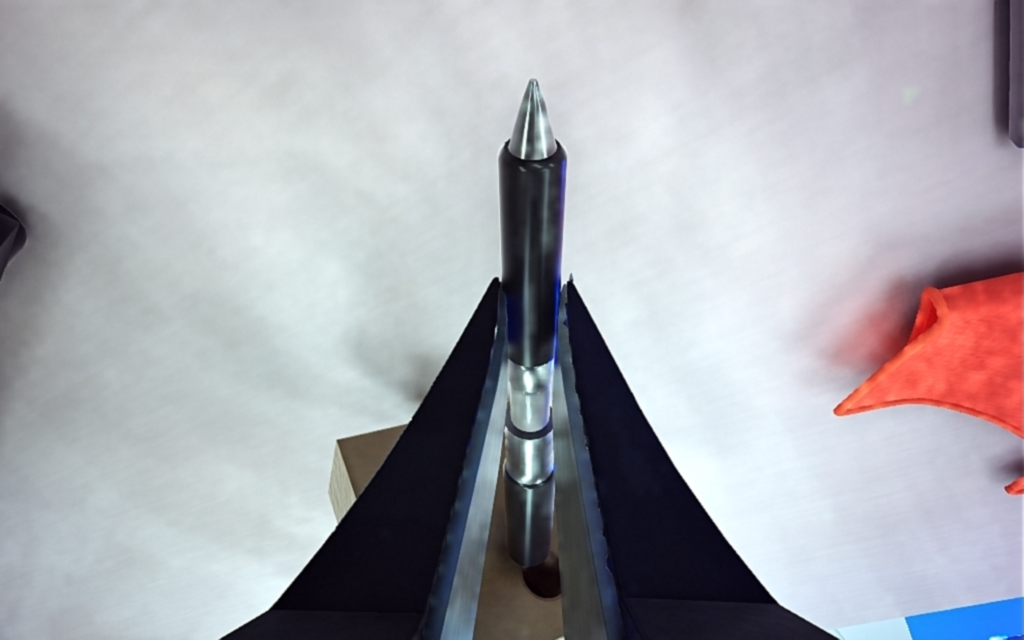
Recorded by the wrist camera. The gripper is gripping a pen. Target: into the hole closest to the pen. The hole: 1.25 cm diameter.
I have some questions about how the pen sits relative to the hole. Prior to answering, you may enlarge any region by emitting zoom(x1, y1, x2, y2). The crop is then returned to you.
zoom(480, 430, 680, 630)
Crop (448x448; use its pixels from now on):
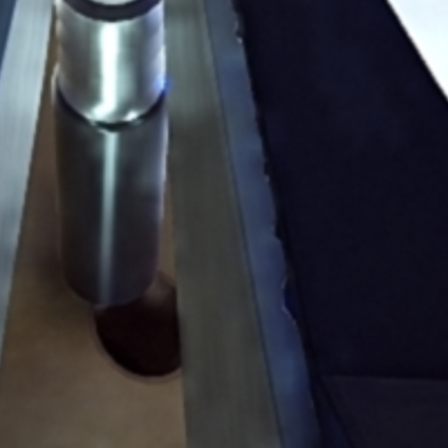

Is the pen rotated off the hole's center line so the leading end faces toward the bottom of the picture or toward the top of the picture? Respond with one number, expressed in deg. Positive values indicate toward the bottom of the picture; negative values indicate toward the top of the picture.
1

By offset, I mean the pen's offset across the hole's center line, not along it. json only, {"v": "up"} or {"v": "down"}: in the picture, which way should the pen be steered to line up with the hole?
{"v": "down"}

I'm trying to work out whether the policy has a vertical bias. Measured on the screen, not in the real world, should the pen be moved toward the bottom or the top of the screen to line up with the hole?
Bottom

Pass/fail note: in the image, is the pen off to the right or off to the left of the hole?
Off to the left

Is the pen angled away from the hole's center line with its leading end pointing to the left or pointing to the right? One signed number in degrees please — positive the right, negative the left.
16

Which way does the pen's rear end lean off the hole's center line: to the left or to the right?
left
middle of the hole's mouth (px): (145, 323)
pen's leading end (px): (109, 262)
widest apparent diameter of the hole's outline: 110 px
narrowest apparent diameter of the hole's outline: 94 px
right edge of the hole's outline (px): (196, 329)
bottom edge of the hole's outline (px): (147, 377)
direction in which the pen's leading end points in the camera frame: [0.01, 0.71, 0.71]
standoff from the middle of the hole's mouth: 2 mm
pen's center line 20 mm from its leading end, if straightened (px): (161, 182)
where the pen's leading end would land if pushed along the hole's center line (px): (105, 268)
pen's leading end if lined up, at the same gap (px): (149, 317)
